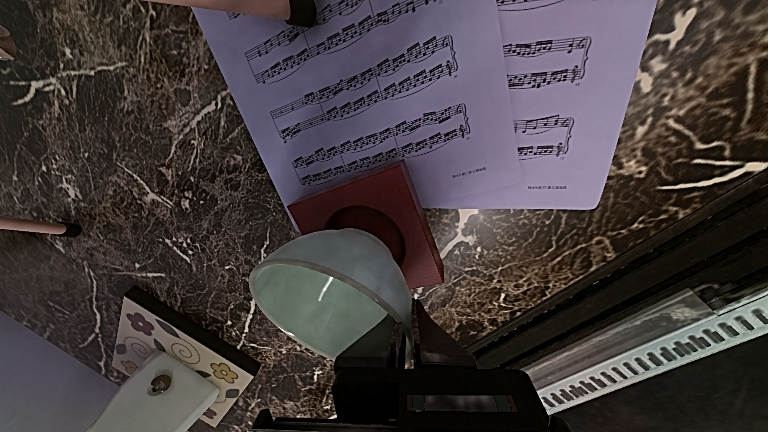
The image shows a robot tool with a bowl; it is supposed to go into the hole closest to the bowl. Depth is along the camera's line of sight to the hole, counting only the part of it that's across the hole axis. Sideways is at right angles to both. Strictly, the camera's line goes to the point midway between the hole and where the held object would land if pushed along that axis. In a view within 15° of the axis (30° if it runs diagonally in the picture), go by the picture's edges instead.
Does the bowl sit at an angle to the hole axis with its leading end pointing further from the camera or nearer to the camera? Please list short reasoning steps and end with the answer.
Leading end at (361, 253)
50 mm back along its center line: (334, 307)
If it were straight, that would be at (339, 294)
The difference has a component of 16.9 px further from the camera
At about 1.1 px/mm, that's 16.9 / 1.1 = 15.4 mm
Its tail end leans asin(15.4 / 50) = 18° that way, so its leading end points nearer to the camera
So: nearer

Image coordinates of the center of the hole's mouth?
(362, 246)

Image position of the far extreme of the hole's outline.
(346, 276)

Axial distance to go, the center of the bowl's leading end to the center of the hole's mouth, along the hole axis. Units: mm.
9.4 mm

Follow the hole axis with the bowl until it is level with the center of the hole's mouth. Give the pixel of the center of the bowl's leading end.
(364, 248)
